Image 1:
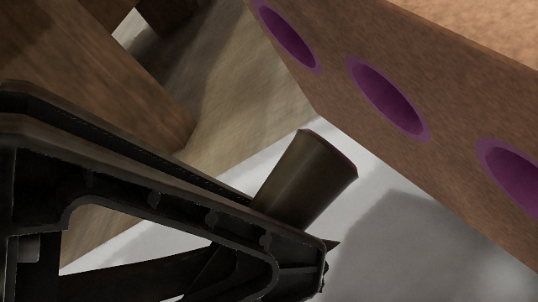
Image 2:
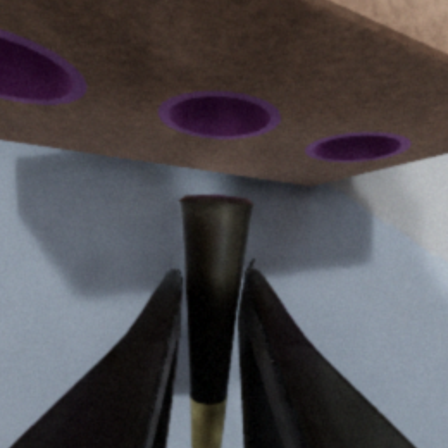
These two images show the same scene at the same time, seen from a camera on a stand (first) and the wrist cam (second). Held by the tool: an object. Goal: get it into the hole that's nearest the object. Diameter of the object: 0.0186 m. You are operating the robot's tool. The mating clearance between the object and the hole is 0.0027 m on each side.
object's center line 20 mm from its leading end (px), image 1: (281, 211)
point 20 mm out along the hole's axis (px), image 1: (327, 155)
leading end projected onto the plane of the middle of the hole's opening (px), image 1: (385, 97)
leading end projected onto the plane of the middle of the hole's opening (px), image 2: (219, 118)
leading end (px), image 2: (217, 194)
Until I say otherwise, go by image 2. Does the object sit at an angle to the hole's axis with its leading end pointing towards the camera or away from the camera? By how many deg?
8 degrees towards
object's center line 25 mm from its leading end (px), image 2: (212, 293)
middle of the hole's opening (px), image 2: (219, 119)
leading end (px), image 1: (333, 146)
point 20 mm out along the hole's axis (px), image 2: (216, 204)
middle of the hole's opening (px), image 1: (386, 99)
